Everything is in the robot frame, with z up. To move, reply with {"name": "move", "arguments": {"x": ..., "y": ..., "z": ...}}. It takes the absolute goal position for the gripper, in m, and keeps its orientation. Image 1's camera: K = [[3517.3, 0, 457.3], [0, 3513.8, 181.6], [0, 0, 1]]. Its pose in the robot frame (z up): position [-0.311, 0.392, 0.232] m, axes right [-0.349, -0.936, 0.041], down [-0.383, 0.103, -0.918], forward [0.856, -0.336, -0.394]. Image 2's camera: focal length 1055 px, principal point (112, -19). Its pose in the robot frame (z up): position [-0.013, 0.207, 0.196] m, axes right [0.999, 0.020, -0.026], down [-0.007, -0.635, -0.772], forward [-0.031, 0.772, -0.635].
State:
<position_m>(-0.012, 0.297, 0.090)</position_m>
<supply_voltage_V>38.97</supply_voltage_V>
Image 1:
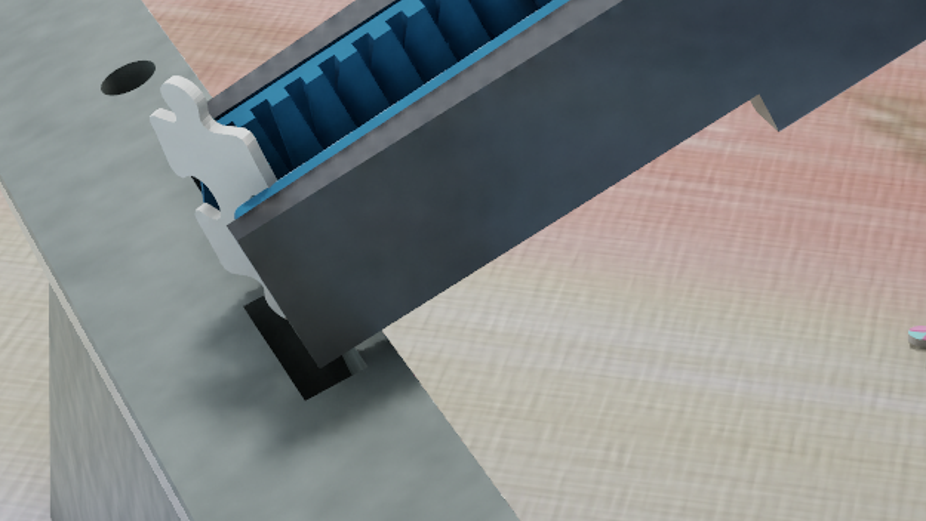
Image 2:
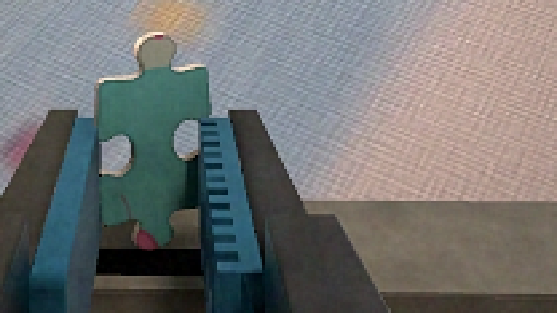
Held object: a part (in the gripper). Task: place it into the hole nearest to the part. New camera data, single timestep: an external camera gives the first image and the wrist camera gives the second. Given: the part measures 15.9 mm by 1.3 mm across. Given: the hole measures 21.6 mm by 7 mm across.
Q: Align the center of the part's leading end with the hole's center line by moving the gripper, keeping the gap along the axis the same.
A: {"name": "move", "arguments": {"x": -0.012, "y": 0.297, "z": 0.090}}
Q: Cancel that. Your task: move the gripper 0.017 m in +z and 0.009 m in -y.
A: {"name": "move", "arguments": {"x": -0.012, "y": 0.288, "z": 0.107}}
